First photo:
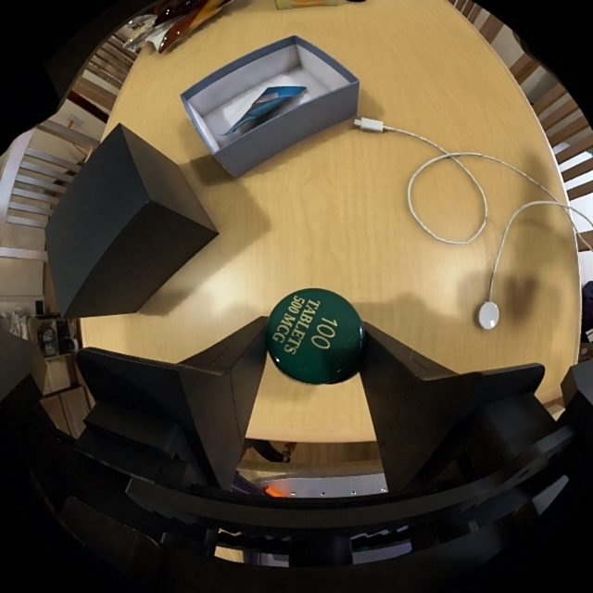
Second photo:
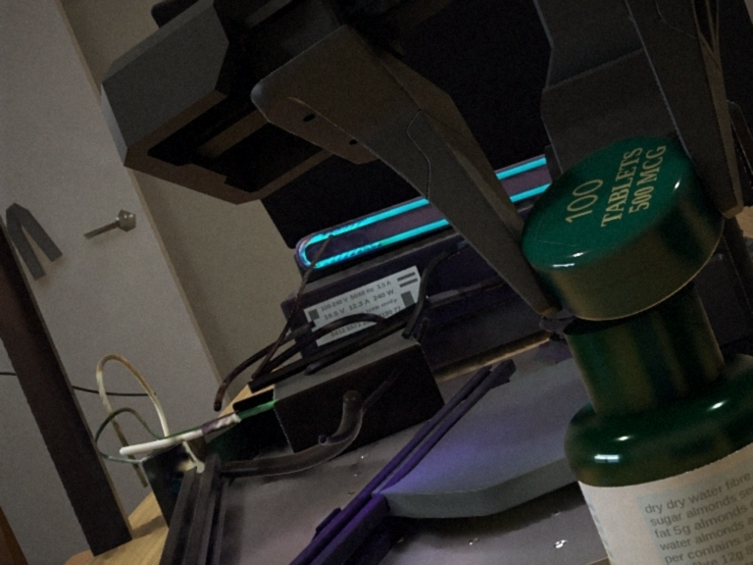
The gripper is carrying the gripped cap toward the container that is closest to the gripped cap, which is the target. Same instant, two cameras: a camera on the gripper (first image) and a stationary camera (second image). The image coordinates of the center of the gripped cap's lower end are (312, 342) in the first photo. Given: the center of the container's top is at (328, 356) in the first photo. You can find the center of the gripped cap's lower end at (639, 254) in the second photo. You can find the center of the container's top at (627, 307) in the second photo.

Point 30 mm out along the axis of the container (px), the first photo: (325, 374)
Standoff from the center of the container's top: 11.7 mm
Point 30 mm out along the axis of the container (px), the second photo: (579, 183)
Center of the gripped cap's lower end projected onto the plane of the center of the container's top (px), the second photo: (659, 305)
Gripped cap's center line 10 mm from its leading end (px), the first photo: (314, 337)
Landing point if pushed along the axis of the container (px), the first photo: (314, 338)
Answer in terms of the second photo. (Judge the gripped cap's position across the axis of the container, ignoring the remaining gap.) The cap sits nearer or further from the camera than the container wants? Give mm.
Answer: Nearer, 9.6 mm.
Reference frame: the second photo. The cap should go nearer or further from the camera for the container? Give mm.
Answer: Further, 9.6 mm.
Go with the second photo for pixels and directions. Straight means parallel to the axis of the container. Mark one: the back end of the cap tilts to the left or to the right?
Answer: left
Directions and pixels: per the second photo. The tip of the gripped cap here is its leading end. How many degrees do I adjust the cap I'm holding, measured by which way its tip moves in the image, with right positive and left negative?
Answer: -11°
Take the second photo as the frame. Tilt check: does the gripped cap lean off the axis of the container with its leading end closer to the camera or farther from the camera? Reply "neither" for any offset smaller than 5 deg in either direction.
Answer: Farther
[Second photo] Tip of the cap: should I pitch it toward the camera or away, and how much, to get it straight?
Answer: Toward, 24°
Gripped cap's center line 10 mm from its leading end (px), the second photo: (617, 221)
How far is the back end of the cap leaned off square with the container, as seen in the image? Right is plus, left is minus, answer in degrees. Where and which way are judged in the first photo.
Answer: 10°
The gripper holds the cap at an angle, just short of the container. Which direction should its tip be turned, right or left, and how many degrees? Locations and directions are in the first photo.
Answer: Right, 10 degrees
